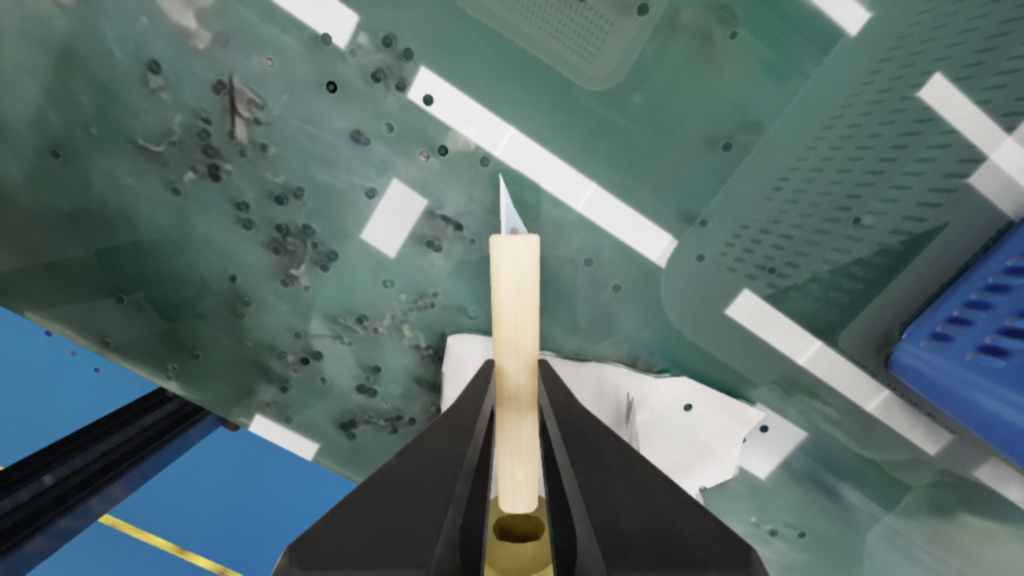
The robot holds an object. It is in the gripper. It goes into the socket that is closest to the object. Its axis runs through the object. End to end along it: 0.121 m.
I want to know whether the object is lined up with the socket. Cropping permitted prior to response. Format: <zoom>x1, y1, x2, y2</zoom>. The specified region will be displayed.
<zoom>430, 376, 630, 576</zoom>
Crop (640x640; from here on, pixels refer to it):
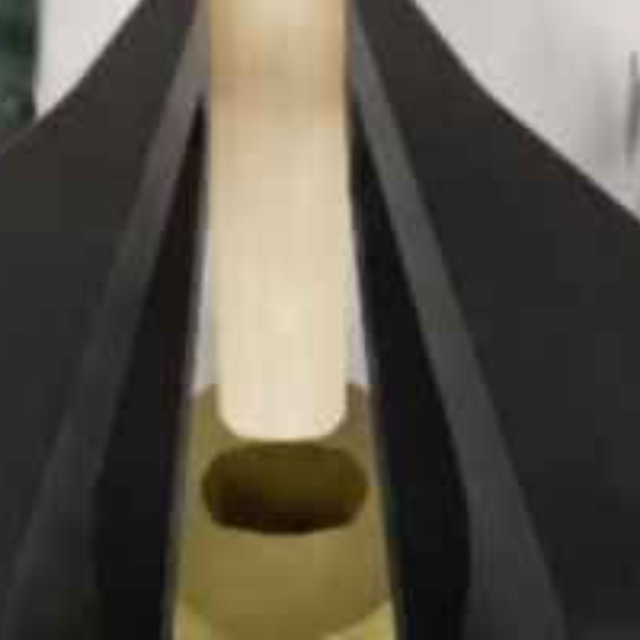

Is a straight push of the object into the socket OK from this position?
Yes. It's lined up and straight, so slide it straight in.
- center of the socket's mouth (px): (284, 486)
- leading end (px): (282, 421)
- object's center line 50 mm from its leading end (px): (277, 46)
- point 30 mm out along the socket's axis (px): (279, 284)
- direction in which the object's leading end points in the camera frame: [0.02, 0.97, 0.25]
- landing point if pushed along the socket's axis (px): (284, 498)
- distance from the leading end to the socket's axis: 1.5 mm
